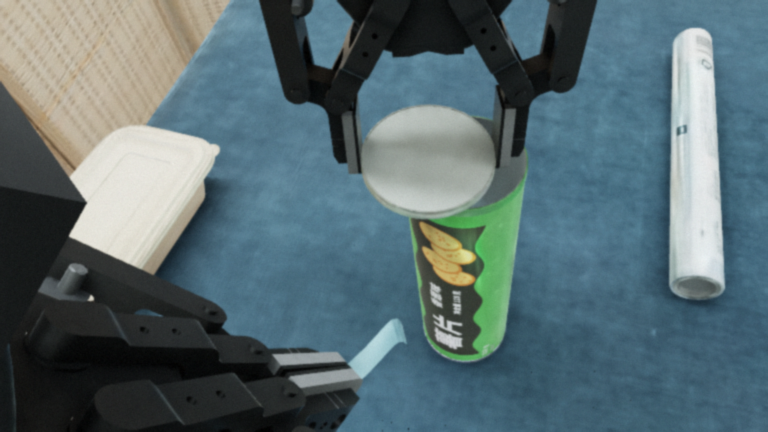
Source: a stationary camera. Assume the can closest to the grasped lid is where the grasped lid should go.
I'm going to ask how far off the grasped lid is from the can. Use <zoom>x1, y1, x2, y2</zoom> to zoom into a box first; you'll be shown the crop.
<zoom>260, 10, 630, 380</zoom>
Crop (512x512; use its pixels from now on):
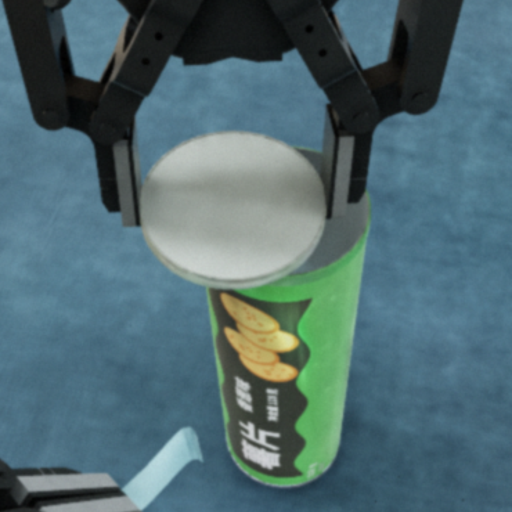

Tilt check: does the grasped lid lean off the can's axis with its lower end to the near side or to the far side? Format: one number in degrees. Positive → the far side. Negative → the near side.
4.6

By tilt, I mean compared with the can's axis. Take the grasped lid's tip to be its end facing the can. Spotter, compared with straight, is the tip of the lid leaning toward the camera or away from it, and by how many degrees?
Away from the camera, 4.6°

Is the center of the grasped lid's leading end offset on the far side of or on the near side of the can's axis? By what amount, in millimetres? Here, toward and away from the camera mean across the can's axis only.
near side, 6.2 mm

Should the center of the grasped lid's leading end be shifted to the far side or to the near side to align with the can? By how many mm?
far side, 6.2 mm

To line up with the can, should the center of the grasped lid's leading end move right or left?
right

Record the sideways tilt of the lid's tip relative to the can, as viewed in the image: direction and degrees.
Left, 3.5°

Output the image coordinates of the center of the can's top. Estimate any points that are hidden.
(281, 207)

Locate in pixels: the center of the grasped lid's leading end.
(231, 211)

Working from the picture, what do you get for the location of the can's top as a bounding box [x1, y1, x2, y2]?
[194, 145, 371, 276]

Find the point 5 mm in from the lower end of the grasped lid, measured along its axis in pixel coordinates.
(231, 203)

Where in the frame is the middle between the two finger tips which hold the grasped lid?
(231, 209)

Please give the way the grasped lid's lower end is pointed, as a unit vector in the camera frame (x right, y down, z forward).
[0.06, 0.52, 0.85]

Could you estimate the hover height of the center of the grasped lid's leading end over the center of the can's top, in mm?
5.9 mm

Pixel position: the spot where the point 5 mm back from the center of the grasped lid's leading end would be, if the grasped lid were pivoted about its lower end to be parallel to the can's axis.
(231, 202)

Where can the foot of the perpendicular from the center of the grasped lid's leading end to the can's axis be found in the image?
(281, 196)

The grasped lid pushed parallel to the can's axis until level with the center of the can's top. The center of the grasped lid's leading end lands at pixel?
(232, 221)
